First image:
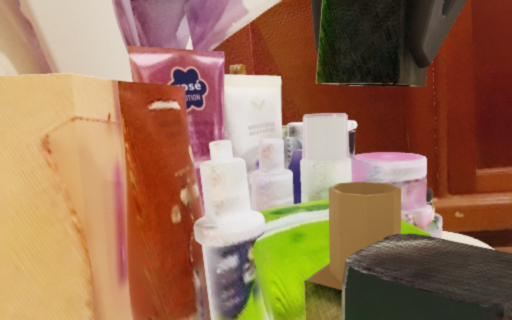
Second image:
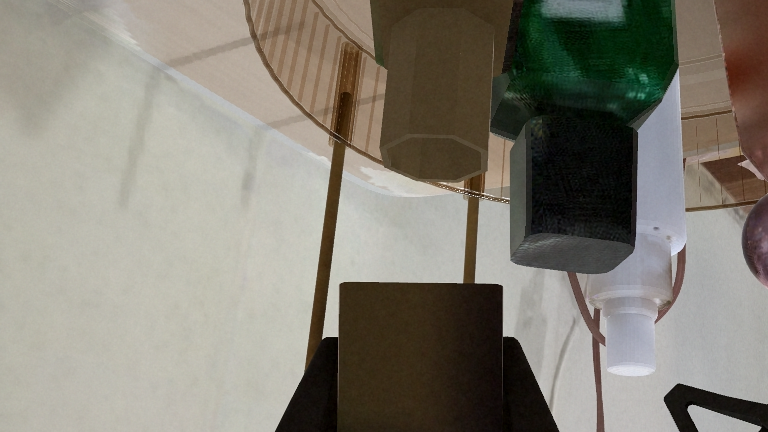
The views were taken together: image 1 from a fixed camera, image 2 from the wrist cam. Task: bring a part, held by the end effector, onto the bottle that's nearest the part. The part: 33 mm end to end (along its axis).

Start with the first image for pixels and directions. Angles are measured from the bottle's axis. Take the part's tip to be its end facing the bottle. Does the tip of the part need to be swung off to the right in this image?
Yes.
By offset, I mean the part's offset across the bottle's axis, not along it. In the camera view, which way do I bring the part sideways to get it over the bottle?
To the left
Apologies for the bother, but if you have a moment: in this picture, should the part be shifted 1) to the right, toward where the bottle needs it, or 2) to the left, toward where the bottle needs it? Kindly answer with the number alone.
2
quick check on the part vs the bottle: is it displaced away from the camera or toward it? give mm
away from the camera, 7 mm
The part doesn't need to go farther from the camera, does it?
No, it doesn't.
